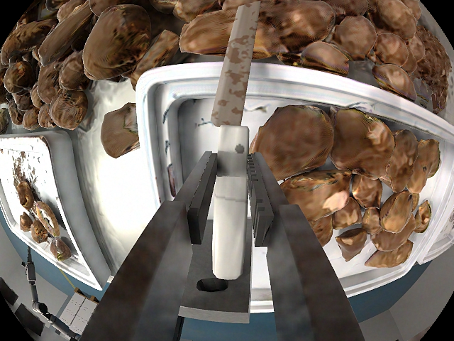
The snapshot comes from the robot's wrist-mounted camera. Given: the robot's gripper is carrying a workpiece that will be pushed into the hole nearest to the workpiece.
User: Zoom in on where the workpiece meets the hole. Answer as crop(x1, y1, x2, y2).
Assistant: crop(160, 180, 320, 340)
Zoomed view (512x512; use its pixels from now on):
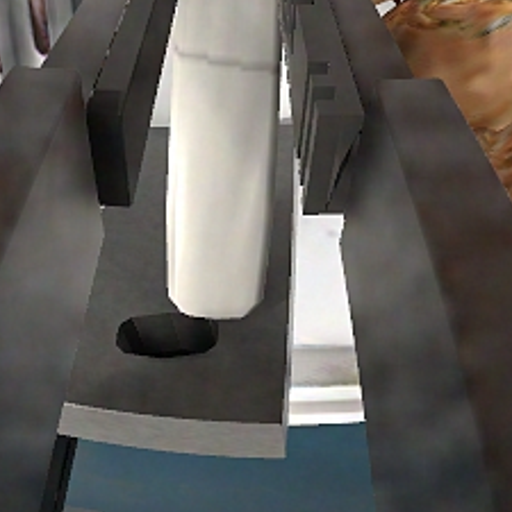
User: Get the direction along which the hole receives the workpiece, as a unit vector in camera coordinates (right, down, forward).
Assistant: [0.12, 0.93, 0.35]
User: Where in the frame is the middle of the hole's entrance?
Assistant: (166, 334)
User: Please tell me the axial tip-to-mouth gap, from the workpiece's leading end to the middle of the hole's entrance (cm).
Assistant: 0.86 cm
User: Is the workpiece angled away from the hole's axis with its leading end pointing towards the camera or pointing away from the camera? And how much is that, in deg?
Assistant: towards, 12 degrees
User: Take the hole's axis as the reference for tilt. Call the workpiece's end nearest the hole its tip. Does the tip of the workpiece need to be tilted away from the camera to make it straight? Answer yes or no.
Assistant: yes
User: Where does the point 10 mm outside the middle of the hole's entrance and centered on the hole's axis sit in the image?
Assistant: (158, 311)
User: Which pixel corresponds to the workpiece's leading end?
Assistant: (214, 313)
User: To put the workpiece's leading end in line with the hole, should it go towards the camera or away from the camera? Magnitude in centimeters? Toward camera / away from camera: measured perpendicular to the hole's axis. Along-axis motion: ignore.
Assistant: away, 0.32 cm
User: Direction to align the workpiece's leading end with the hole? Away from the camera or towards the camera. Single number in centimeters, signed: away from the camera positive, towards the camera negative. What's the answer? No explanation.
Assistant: 0.32
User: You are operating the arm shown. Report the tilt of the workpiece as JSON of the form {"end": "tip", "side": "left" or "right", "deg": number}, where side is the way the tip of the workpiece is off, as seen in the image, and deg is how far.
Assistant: {"end": "tip", "side": "left", "deg": 13}
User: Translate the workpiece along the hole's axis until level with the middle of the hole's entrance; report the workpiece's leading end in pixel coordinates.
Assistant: (219, 333)
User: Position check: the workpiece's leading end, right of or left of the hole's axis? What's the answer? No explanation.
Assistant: right
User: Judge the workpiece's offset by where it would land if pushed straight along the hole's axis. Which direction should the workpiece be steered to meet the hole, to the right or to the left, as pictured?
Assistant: It should be steered to the left.
